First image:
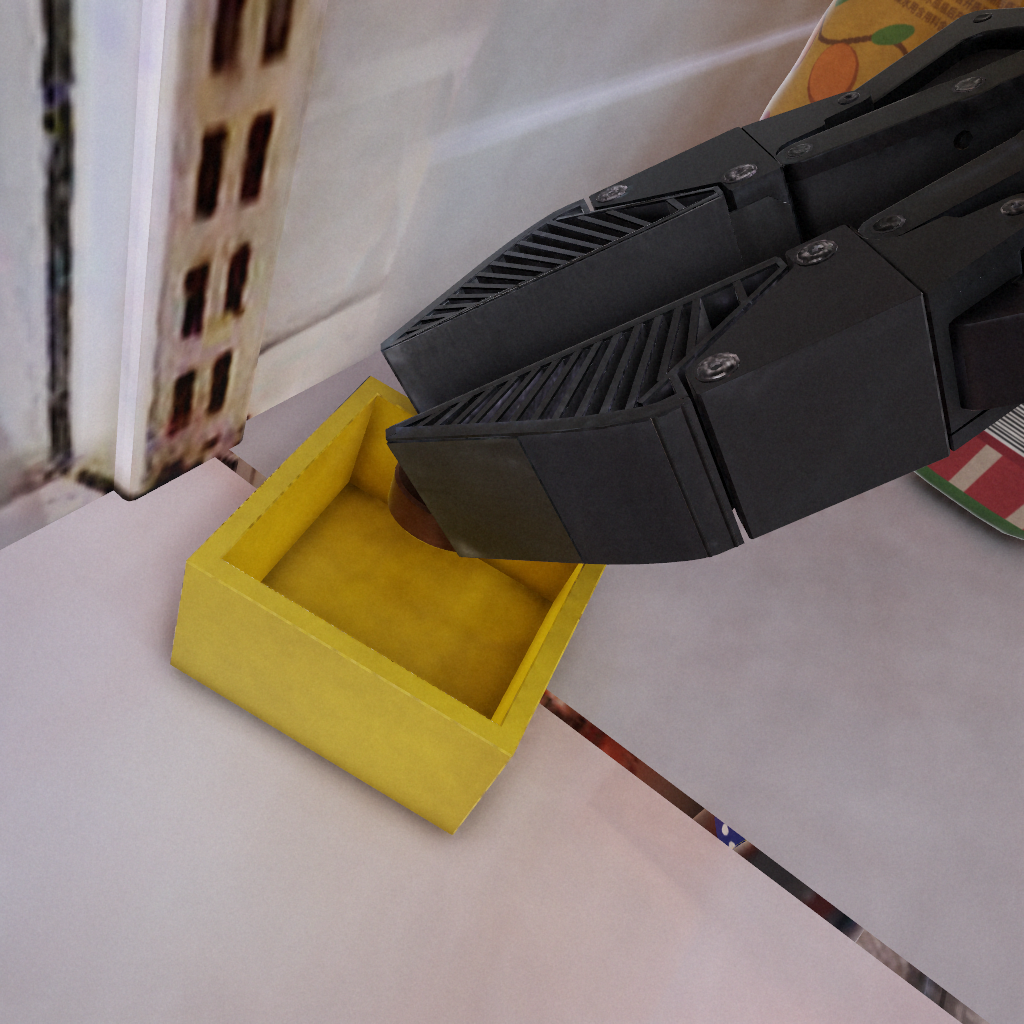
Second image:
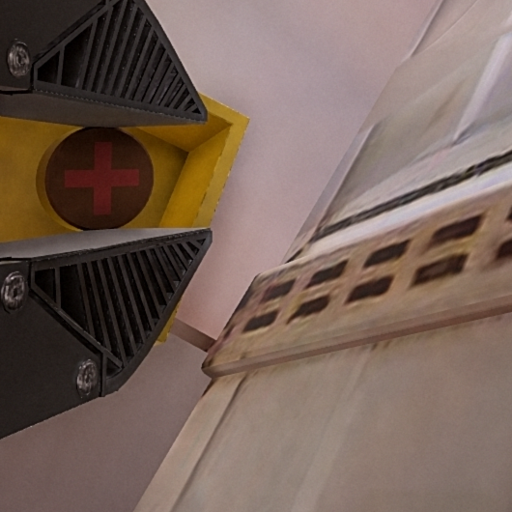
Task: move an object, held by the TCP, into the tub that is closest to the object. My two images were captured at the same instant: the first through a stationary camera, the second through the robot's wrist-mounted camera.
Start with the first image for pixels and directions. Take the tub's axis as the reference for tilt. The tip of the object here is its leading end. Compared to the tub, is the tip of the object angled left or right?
Right.

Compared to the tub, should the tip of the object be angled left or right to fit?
Left.

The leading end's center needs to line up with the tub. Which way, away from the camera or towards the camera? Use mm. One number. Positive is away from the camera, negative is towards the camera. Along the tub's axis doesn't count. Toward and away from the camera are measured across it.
-3.7

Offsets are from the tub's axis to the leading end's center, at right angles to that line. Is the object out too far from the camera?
Yes

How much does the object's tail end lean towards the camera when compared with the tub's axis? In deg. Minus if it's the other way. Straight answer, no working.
-12
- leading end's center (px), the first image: [450, 513]
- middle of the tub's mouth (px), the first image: [432, 540]
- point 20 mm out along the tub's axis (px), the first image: [465, 466]
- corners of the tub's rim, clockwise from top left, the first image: [377, 393], [603, 526], [500, 725], [220, 557]
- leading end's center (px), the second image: [90, 179]
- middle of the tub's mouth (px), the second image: [93, 170]
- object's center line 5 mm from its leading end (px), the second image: [99, 178]
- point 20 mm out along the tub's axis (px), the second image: [124, 145]
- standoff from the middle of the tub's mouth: 4.4 mm
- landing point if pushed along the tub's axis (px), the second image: [84, 183]
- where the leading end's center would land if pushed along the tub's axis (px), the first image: [443, 528]
